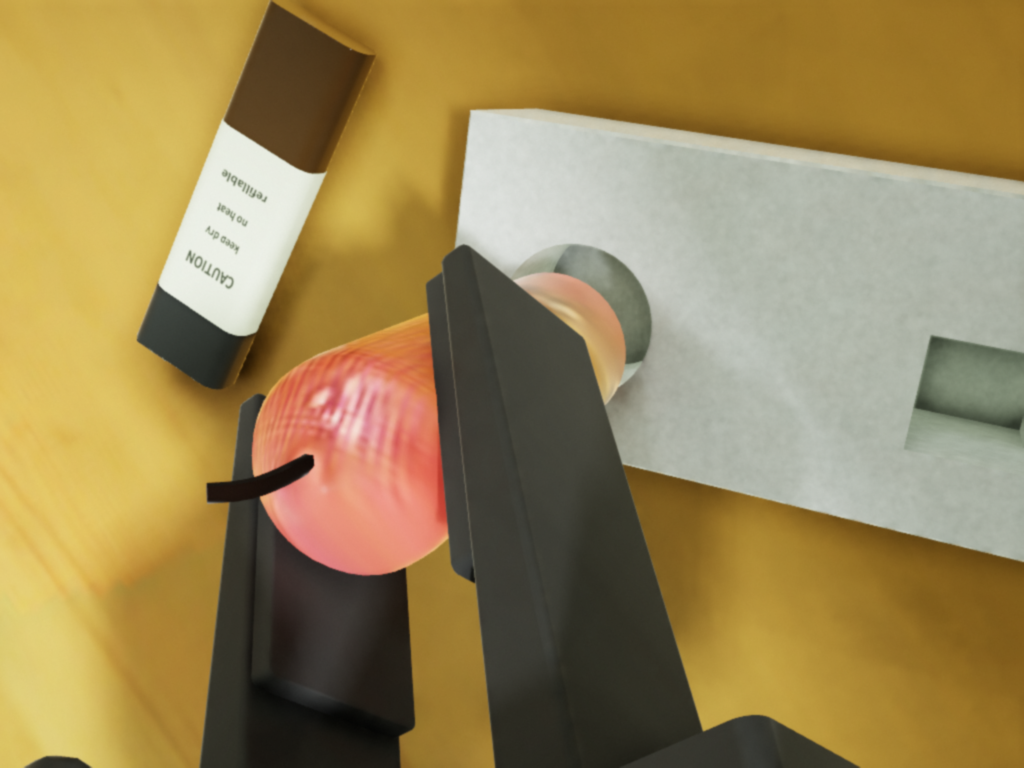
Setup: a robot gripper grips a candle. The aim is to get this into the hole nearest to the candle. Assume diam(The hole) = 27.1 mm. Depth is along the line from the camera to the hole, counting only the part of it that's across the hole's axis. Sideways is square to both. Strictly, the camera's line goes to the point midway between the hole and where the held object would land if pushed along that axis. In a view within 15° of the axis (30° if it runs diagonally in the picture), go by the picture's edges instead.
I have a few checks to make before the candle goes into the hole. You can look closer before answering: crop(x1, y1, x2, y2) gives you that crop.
crop(190, 110, 710, 630)
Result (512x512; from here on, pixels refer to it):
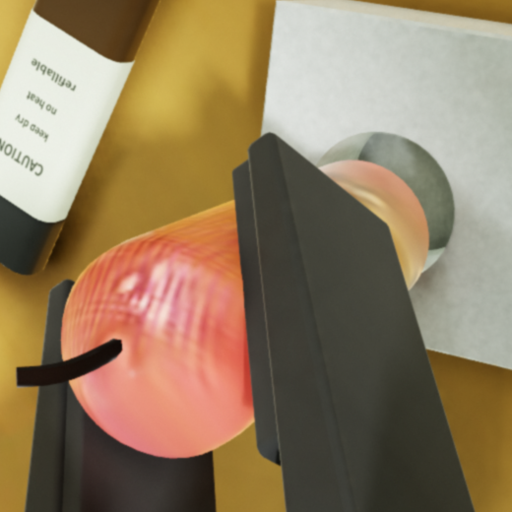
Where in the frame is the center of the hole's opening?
(378, 208)
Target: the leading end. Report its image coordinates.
(356, 235)
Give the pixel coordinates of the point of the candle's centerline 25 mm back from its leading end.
(302, 265)
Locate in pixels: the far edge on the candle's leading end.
(297, 271)
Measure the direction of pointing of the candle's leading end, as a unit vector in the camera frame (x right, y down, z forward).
[0.36, -0.21, 0.91]
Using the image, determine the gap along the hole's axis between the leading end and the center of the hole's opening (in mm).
6.1
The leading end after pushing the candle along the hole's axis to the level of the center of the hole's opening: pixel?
(367, 228)
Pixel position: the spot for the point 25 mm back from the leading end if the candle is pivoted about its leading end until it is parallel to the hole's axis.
(304, 268)
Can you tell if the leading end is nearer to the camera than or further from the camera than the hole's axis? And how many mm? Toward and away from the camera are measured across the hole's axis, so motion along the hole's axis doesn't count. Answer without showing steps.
3.6 mm further
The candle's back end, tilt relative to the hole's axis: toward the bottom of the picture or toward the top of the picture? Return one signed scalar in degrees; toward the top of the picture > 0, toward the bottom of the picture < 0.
1
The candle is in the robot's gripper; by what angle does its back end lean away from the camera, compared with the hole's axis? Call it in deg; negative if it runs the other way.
0
